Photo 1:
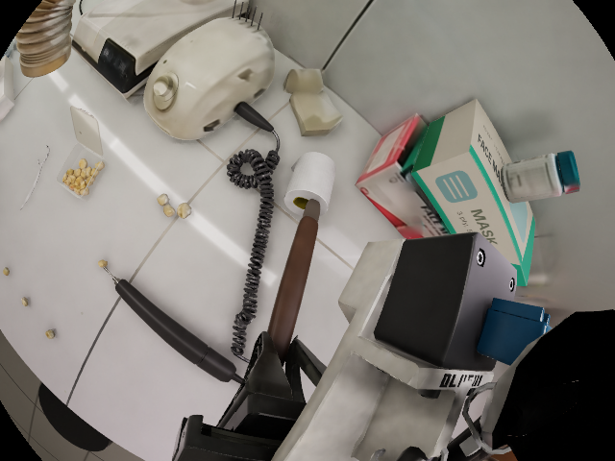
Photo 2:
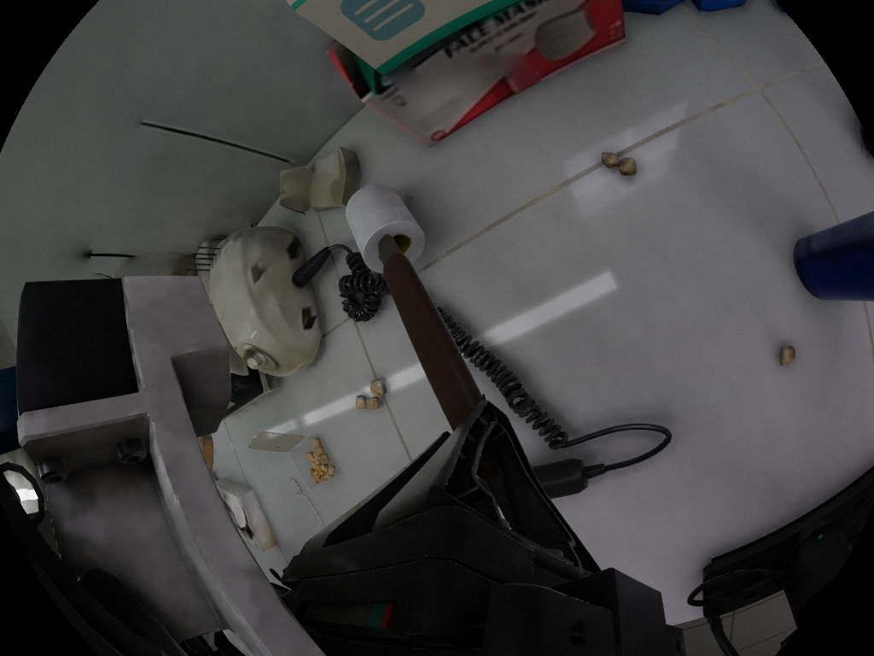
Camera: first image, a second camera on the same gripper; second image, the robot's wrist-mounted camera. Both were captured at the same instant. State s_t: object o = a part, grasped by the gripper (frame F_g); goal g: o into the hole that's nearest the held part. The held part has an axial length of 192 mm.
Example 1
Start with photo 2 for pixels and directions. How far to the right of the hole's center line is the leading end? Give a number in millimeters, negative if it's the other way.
-4.0

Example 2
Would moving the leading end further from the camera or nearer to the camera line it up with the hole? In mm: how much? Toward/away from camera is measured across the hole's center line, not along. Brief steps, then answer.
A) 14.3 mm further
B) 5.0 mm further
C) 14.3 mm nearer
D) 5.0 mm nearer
Photo 2: leading end at (382, 238), hole at (395, 249)
Photo 1: leading end at (315, 200), hole at (305, 204)
Let g be the gap along the axis, d the offset away from photo 2's camera, and s the offset to the right in photo 2
s ≈ -4.0 mm
In photo 2 it looks -9.8 mm out along the axis: 0.68 g + 0.73 d + 0.01 s = -9.8
In photo 1 it looks 7.5 mm across the axis (right is positive): -0.72 d + 0.7 s = 7.5
Solving: g = 1.0 mm, d = -14.3 mm
Answer: A

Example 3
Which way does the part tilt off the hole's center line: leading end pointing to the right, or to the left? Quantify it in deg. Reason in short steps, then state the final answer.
Leading end at (382, 238)
50 mm back along its center line: (408, 293)
If it were straight, that would be at (410, 293)
The difference has a component of 2.0 px to the left
At about 1.9 px/mm, that's 2.0 / 1.9 = 1.1 mm
Its back end leans asin(1.1 / 50) = 1° that way, so its leading end points to the right
Answer: right, 1 degree

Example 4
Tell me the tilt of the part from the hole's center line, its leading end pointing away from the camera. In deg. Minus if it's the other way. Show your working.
If it were straight, the part would be seen about 40° from end-on
It's seen about 40° from end-on
Its back end leans 40 - 40 = 0°
Answer: 0
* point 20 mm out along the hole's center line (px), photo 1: (300, 221)
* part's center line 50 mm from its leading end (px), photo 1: (302, 246)
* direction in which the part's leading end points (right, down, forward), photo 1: [0.22, -0.82, 0.52]
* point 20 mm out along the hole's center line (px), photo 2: (405, 268)
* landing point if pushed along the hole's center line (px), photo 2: (381, 237)
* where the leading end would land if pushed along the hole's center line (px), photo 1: (315, 199)
